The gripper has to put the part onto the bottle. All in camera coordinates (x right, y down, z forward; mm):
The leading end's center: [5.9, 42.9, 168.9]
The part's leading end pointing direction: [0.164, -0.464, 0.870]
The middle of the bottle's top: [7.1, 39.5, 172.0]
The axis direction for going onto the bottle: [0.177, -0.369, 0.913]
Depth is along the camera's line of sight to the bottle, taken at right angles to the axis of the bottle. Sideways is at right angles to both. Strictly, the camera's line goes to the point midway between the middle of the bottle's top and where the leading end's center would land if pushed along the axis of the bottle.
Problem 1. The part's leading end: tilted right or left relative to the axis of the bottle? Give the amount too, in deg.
Left, 2°

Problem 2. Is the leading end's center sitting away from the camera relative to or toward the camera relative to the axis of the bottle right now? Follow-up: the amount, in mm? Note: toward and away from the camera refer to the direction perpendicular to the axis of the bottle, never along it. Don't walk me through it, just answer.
Away, 2.0 mm

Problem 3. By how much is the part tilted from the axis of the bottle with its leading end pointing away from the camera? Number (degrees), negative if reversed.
-6

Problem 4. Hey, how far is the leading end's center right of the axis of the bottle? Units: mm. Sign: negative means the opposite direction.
-0.1
